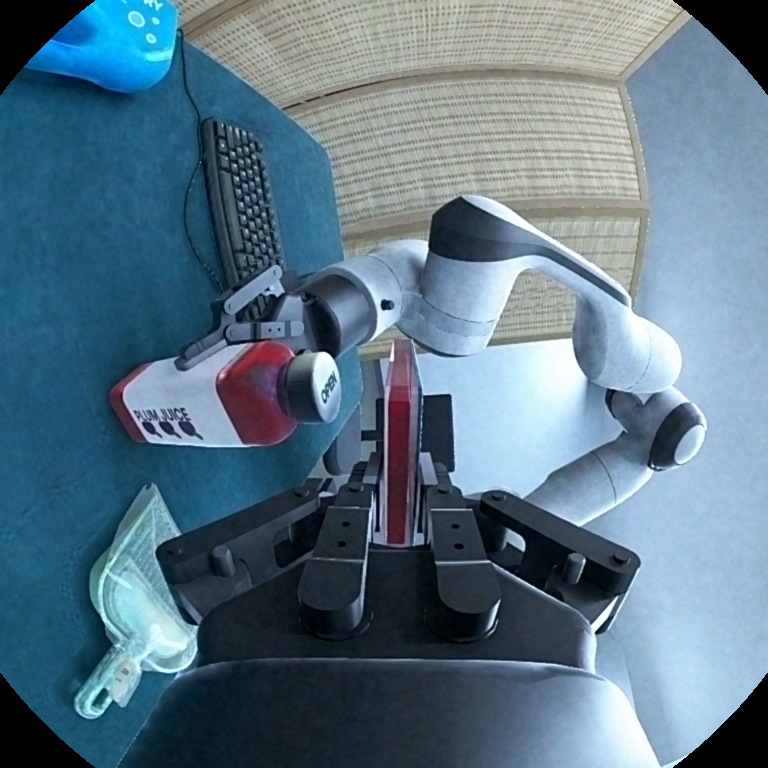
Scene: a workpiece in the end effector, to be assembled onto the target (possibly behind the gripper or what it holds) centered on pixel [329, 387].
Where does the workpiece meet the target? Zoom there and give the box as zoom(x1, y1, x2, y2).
zoom(210, 290, 560, 640)
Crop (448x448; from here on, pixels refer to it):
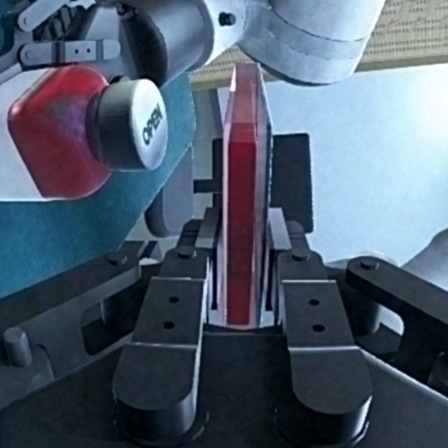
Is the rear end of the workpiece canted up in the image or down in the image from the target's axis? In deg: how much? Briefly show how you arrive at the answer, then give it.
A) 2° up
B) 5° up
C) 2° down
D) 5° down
Leading end at [230, 176]
10 mm back along its center line: [252, 177]
If it were straight, that would be at [252, 175]
The difference has a component of 1.7 px down in the image
At about 2.2 px/mm, that's 1.7 / 2.2 = 0.8 mm
Its rear end leans asin(0.8 / 10) = 5° that way, so its leading end points up in the image
=> D
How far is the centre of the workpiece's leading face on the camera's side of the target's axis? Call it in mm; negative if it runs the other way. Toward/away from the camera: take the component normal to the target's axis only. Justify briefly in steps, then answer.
Leading end at [230, 176], target at [152, 124]
Gap along the axis ≈ 34.9 mm
Pushed straight on, it lands at [158, 179]
Its miss has a component of 2.9 px away from the camera
Scale that way ≈ 0.79 px/mm
Offset = 2.9 / 0.79 = 3.7 mm
=> -3.7
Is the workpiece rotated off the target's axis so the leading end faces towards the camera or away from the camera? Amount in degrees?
Towards, 10°
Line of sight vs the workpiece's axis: 88°
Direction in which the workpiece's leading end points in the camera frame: [-1.00, -0.02, 0.05]
